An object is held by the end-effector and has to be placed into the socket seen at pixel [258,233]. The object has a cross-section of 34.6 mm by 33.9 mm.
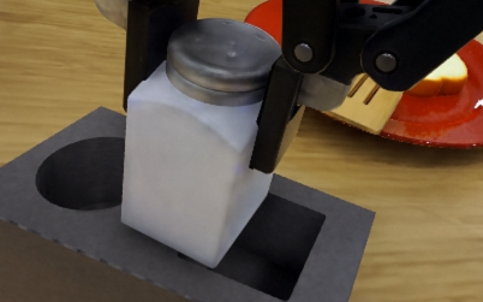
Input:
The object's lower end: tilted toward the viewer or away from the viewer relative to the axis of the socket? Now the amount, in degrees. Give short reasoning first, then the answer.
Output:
Lower end at (199, 207)
50 mm back along its center line: (221, 92)
If it were straight, that would be at (217, 84)
The difference has a component of 7.1 px toward the viewer
At about 1.88 px/mm, that's 7.1 / 1.88 = 3.8 mm
Its top leans asin(3.8 / 50) = 4° that way, so its lower end points away from the viewer
Final answer: Away, 4°

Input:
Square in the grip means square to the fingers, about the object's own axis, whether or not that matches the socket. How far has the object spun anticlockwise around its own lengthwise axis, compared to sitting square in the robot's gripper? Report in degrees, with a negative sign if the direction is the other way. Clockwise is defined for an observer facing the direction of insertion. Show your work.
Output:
Across its lower end, its midline runs from (157, 186) to (243, 229)
Square in the fingers, that would run from (155, 187) to (244, 227)
So it's rolled about 2° clockwise
Final answer: -2

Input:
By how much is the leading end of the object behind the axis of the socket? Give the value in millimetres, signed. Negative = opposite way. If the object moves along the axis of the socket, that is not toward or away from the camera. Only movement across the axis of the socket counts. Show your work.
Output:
Lower end at (199, 207), socket at (258, 233)
Gap along the axis ≈ 2.5 mm
Pushed straight in, it lands at (199, 213)
Its miss has a component of 15.6 px away from the viewer
Scale that way ≈ 2.32 px/mm
Offset = 15.6 / 2.32 = 6.7 mm
Final answer: 6.7

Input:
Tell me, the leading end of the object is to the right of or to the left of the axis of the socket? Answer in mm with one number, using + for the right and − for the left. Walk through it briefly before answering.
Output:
Lower end at (199, 207), socket at (258, 233)
Gap along the axis ≈ 2.5 mm
Pushed straight in, it lands at (199, 213)
Its miss has a component of 62.7 px to the left
Scale that way ≈ 3.01 px/mm
Offset = 62.7 / 3.01 = 20.8 mm
Final answer: -20.8

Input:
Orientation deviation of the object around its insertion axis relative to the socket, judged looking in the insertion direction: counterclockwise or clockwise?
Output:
clockwise

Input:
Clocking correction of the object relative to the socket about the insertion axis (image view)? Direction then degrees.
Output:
CCW 2 deg

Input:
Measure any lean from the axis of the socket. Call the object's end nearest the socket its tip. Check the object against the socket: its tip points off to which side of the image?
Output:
Left

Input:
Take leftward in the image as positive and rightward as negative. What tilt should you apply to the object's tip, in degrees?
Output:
-2°
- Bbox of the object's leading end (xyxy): [119, 156, 267, 271]
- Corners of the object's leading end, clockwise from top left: (119, 222), (188, 156), (267, 195), (214, 271)
